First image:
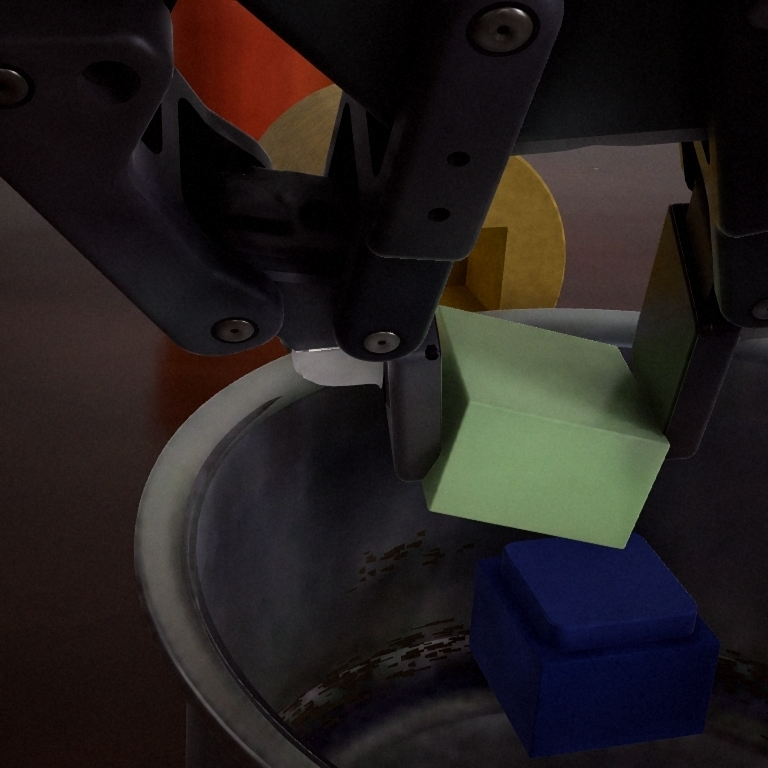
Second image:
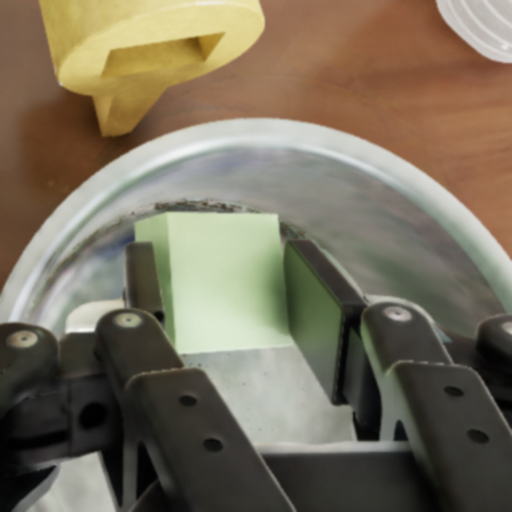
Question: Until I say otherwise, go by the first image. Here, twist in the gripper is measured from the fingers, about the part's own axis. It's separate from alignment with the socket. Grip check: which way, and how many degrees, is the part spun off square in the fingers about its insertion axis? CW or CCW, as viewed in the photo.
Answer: CW 20°

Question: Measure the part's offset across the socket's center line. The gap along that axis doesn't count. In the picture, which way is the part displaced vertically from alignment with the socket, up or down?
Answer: Up

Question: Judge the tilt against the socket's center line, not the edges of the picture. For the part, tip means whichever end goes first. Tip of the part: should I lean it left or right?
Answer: Left.

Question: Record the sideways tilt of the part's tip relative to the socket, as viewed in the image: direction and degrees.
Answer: Right, 11°

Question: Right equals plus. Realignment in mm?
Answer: 0.8 mm

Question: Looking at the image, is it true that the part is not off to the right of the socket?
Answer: Yes

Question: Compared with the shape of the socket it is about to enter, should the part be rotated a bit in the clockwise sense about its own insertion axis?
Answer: No
